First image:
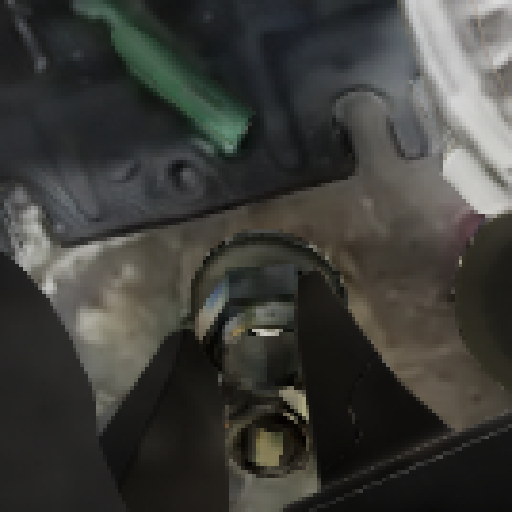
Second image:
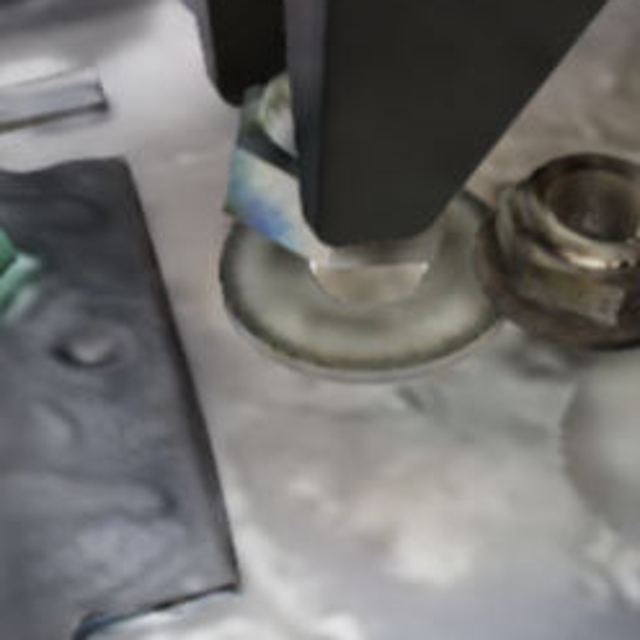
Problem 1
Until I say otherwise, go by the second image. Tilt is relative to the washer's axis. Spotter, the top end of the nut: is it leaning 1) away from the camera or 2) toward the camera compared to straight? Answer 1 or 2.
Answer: 1
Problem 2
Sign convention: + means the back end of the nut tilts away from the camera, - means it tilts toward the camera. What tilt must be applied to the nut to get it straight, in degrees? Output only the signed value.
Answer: -12
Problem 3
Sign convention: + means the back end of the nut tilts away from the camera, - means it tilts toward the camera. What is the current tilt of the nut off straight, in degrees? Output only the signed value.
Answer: +12
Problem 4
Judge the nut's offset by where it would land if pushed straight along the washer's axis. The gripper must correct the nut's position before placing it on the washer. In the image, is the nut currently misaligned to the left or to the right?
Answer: To the left
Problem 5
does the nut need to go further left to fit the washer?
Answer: no
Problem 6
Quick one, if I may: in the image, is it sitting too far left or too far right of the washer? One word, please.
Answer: left
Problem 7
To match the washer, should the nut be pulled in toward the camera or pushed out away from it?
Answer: Pulled in
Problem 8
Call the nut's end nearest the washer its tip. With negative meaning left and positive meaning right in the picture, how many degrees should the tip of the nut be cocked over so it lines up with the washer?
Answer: 15°
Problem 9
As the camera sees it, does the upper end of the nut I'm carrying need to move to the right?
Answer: No
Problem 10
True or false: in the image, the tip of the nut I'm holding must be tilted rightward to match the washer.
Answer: True
